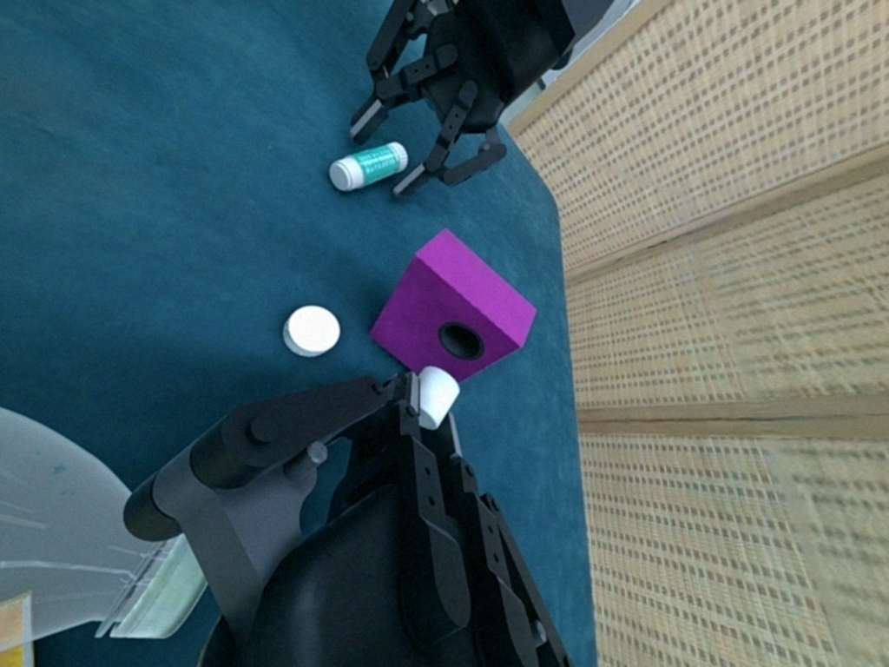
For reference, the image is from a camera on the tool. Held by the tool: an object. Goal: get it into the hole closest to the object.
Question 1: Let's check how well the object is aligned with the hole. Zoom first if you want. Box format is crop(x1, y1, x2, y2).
crop(370, 280, 520, 430)
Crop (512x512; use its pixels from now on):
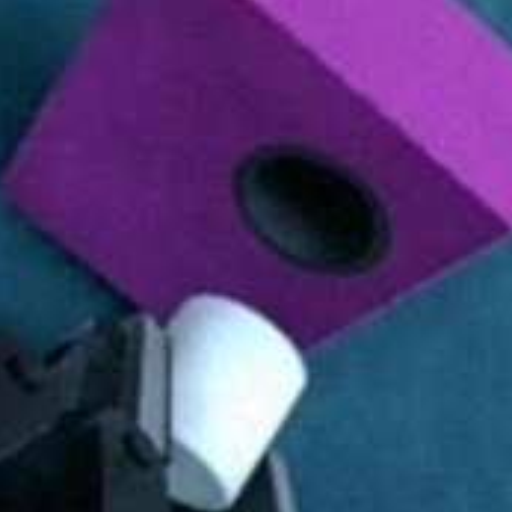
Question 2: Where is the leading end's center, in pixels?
(241, 346)
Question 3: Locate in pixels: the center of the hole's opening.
(308, 213)
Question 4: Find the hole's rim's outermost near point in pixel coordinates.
(333, 171)
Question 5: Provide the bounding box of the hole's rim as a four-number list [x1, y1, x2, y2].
[245, 157, 375, 265]
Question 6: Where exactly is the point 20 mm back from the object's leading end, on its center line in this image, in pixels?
(178, 438)
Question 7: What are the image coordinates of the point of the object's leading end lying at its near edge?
(260, 316)
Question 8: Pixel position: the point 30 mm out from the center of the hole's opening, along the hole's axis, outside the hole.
(233, 334)
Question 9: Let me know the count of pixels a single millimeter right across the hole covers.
5.5
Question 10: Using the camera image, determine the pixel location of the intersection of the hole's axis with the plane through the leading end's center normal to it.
(250, 306)
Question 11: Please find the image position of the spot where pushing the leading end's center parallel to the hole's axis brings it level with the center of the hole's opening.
(297, 254)
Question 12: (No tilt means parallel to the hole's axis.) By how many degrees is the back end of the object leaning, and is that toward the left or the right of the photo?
3°, toward the left.
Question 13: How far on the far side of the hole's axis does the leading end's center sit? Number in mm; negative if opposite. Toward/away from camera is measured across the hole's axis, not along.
12
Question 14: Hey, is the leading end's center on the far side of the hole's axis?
yes
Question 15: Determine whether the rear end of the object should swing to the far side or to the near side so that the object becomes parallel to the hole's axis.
near side
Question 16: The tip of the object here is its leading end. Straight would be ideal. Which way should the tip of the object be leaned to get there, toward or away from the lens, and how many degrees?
Away from the lens, 4°
